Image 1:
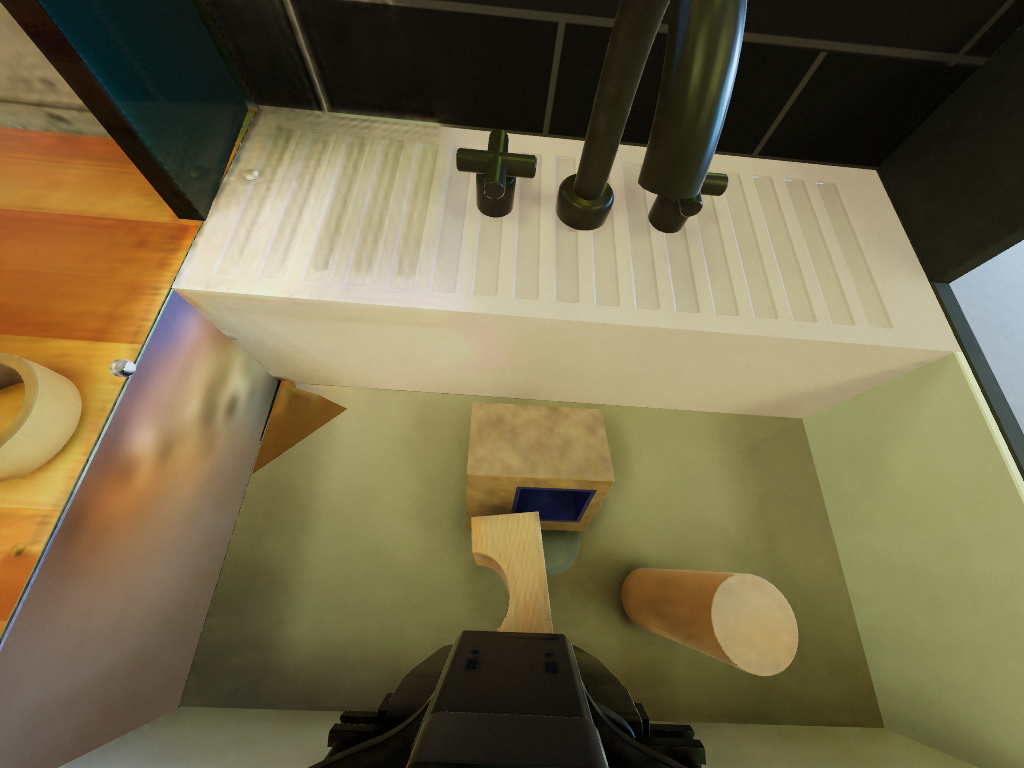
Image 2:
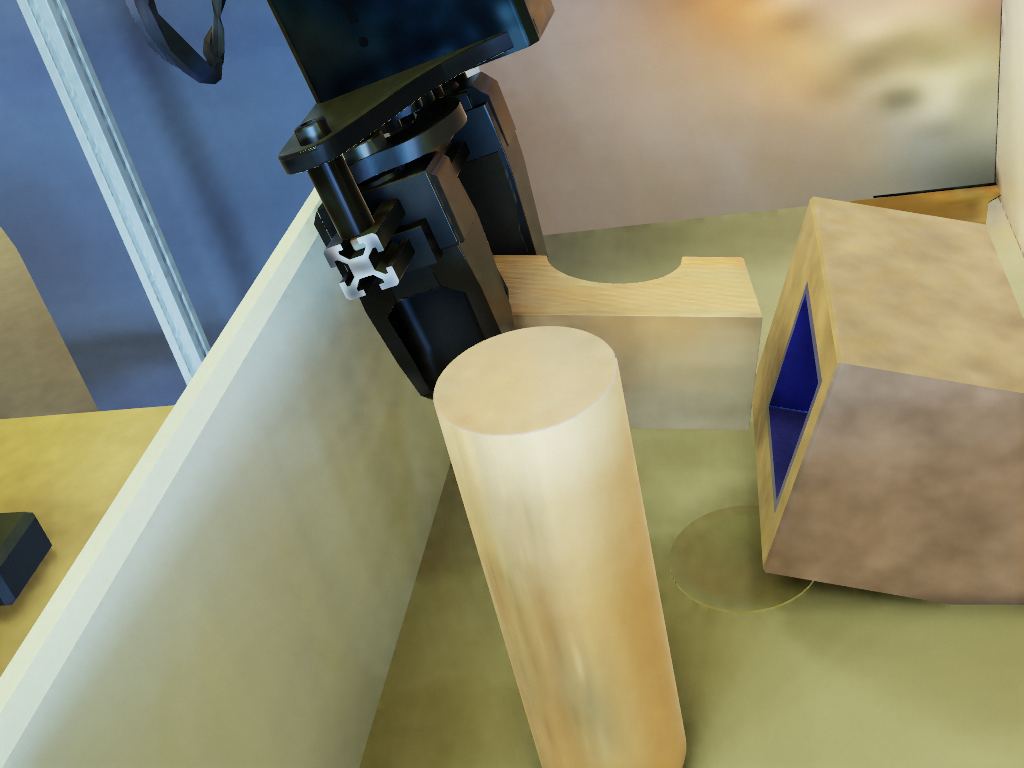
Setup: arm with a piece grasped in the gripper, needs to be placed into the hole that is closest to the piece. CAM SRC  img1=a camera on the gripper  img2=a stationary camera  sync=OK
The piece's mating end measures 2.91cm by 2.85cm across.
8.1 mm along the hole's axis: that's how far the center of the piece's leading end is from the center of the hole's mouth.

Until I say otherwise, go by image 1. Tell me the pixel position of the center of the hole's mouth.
[550, 505]
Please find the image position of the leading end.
[505, 523]
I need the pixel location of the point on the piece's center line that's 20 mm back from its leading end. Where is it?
[508, 570]
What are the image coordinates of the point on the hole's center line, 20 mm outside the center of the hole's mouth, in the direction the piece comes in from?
[553, 549]
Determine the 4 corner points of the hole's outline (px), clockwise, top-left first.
[520, 488], [591, 491], [576, 520], [513, 518]
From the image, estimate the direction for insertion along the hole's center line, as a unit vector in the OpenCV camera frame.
[0.00, -0.74, 0.67]
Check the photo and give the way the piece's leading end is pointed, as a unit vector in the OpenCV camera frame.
[-0.09, -0.82, 0.56]
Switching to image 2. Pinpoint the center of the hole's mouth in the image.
[791, 395]
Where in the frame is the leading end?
[746, 342]
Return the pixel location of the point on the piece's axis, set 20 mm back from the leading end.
[657, 341]
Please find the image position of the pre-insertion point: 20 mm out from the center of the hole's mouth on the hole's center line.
[696, 380]
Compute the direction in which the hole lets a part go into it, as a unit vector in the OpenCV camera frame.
[0.99, 0.17, -0.03]
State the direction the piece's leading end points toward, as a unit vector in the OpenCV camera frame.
[1.00, 0.01, -0.03]
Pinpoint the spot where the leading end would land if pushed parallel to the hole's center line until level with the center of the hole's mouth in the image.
[781, 348]
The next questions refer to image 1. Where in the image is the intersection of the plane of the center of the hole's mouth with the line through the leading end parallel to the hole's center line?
[505, 506]
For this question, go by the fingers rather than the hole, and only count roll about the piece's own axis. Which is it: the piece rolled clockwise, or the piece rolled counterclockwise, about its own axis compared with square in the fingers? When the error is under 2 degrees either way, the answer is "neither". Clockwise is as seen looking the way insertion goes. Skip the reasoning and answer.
neither
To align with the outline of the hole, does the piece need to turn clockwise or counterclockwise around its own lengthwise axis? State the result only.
Clockwise
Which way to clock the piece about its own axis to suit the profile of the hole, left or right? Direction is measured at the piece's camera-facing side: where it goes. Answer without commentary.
Right
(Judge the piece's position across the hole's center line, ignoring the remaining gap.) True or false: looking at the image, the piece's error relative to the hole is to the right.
False
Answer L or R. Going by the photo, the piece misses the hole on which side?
L
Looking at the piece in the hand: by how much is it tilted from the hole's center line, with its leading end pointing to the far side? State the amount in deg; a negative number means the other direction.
-8
